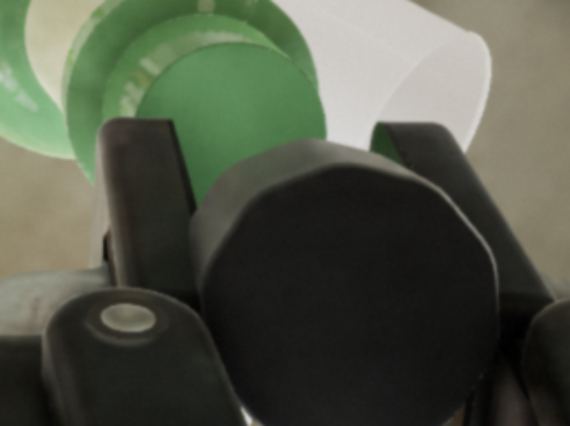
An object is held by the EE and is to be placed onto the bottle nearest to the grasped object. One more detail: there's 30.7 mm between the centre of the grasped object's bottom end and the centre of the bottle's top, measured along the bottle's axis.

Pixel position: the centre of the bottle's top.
(229, 140)
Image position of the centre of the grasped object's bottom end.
(312, 272)
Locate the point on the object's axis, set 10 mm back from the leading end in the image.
(337, 300)
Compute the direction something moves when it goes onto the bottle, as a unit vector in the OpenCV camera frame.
[-0.09, -0.21, 0.97]
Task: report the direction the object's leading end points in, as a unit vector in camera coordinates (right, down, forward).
[0.02, -0.10, 0.99]
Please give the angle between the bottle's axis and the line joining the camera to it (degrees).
21°
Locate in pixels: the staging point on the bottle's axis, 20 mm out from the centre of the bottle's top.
(286, 196)
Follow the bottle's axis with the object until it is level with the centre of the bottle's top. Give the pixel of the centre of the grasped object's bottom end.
(221, 173)
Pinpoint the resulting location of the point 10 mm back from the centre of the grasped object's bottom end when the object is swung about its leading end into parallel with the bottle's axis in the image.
(351, 314)
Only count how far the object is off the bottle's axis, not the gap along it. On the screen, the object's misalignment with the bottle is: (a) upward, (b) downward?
(b) downward
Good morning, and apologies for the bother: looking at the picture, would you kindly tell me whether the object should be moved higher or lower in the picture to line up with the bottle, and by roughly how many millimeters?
Higher, by 3.4 mm
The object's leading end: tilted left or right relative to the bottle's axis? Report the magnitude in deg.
Right, 7°
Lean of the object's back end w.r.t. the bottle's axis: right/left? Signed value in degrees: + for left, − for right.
7
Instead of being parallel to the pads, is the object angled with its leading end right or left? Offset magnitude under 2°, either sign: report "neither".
neither
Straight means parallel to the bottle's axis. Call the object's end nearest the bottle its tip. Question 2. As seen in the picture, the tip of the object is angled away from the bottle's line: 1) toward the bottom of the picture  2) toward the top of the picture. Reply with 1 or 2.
1
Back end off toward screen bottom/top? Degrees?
Toward screen top, 6°
